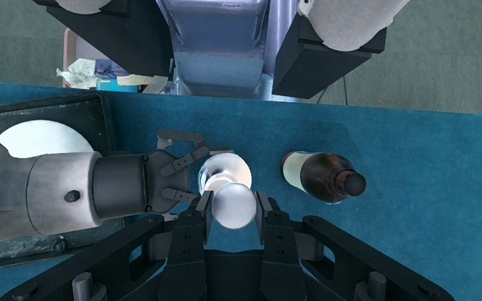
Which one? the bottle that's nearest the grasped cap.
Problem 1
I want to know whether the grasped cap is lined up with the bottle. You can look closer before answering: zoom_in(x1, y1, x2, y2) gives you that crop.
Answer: zoom_in(190, 150, 290, 250)
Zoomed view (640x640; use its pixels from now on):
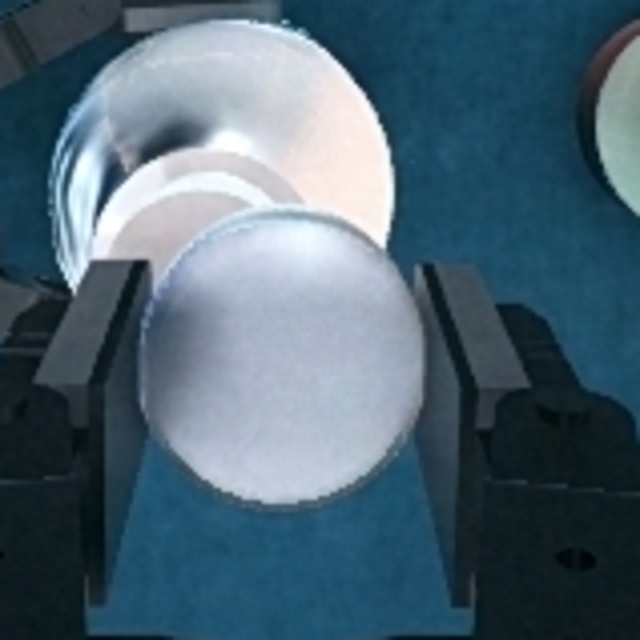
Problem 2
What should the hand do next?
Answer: Move the grasped cap 10 mm left and 5 mm toward the top of the picture. Then guide it straight on.
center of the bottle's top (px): (200, 288)
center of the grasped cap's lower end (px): (282, 330)
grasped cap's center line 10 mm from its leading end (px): (282, 352)
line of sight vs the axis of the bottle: 13°
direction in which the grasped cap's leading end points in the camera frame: [-0.03, -0.01, 1.00]
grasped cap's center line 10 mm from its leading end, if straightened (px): (283, 351)
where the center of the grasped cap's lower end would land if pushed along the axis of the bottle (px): (282, 323)
